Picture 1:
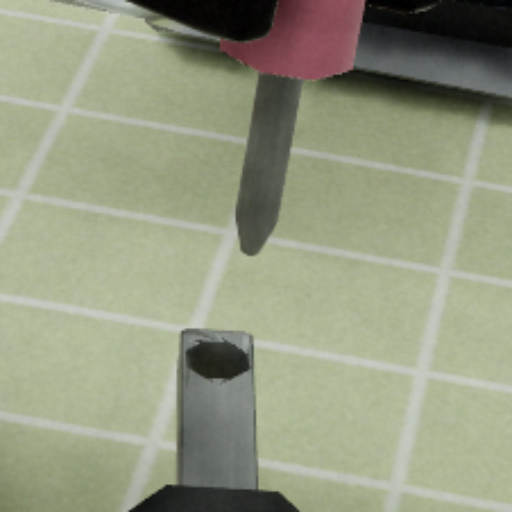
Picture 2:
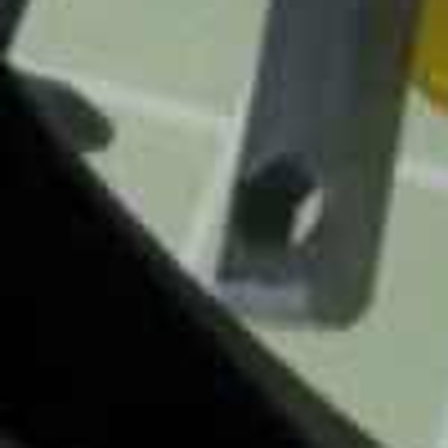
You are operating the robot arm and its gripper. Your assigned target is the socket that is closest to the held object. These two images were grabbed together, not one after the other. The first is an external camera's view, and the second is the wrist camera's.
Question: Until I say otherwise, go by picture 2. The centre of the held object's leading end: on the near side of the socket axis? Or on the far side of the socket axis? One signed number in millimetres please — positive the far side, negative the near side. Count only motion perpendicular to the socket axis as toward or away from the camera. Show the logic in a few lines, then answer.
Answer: Picture 2: leading end at (105, 135), socket at (277, 202)
Picture 1: leading end at (249, 253), socket at (217, 360)
Let g be the gap along the axis, d the offset away from picture 2's camera, and s the offset downward in picture 2
s ≈ 0.6 mm
In picture 2 it looks 12.2 mm out along the axis: 0.65 g + 0.76 d = 12.2
In picture 1 it looks 12.9 mm out along the axis: 0.82 g - 0.15 d + 0.55 s = 12.9
Solving: g = 15.8 mm, d = 2.5 mm
Answer: 2.5
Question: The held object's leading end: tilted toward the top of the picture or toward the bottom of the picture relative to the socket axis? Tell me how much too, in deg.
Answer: Up, 6°
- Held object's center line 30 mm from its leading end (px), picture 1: (291, 18)
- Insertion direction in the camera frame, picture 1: [-0.13, 0.81, 0.58]
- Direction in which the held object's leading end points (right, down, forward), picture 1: [-0.19, 0.85, 0.49]
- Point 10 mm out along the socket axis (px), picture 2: (188, 163)
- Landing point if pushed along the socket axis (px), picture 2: (249, 199)
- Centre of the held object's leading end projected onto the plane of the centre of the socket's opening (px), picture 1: (238, 362)
